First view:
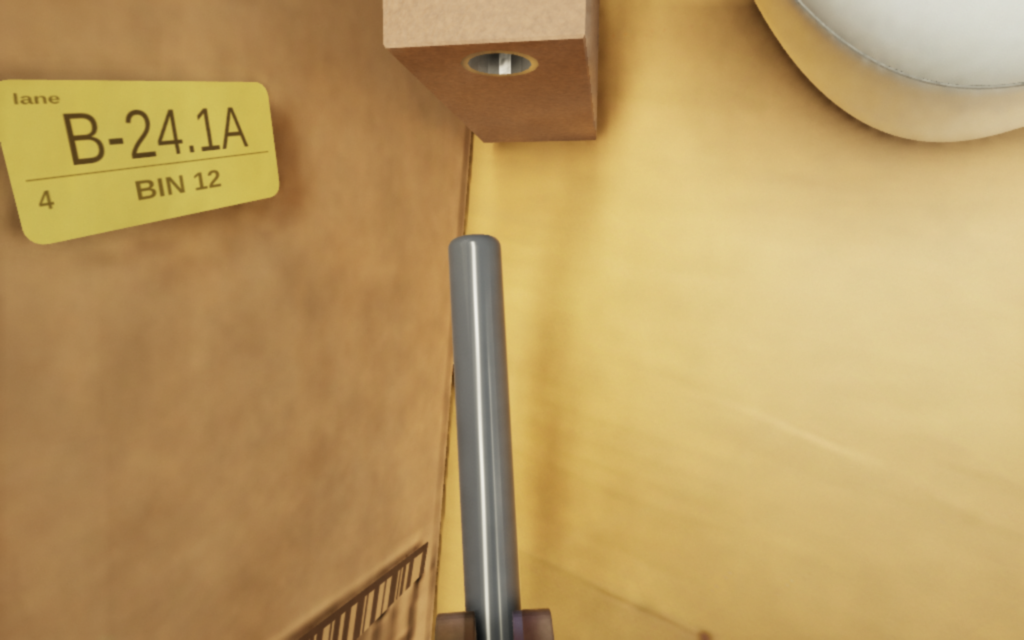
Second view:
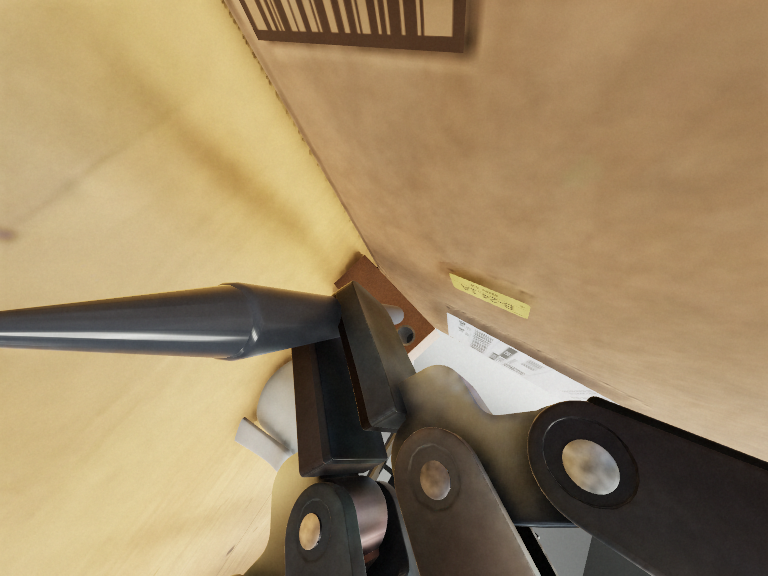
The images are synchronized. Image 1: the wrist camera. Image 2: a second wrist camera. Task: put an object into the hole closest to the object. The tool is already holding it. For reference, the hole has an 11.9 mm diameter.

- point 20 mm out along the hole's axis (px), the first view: (498, 171)
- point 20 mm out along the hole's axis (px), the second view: (398, 331)
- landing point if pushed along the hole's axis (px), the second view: (406, 323)
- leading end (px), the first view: (474, 238)
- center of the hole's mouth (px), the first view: (499, 64)
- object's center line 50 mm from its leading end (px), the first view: (487, 486)
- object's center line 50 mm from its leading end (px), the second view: (372, 315)
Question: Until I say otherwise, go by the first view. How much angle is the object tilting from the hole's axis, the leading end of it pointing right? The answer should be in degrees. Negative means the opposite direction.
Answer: -3
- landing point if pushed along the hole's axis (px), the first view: (474, 75)
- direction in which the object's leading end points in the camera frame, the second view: [0.23, 0.10, 0.97]
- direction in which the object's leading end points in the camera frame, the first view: [-0.06, -0.99, 0.10]
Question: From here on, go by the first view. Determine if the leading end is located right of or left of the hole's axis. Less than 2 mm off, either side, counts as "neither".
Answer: left
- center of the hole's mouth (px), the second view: (405, 335)
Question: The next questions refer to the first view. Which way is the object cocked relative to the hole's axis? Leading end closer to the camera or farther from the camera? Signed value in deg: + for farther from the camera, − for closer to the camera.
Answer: +11
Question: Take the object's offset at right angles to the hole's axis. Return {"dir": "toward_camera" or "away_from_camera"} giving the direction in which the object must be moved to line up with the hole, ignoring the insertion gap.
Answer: {"dir": "toward_camera"}
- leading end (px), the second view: (395, 314)
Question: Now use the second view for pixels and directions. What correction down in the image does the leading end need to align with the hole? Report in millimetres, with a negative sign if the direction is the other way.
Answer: +8
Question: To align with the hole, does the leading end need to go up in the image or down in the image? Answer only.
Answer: down
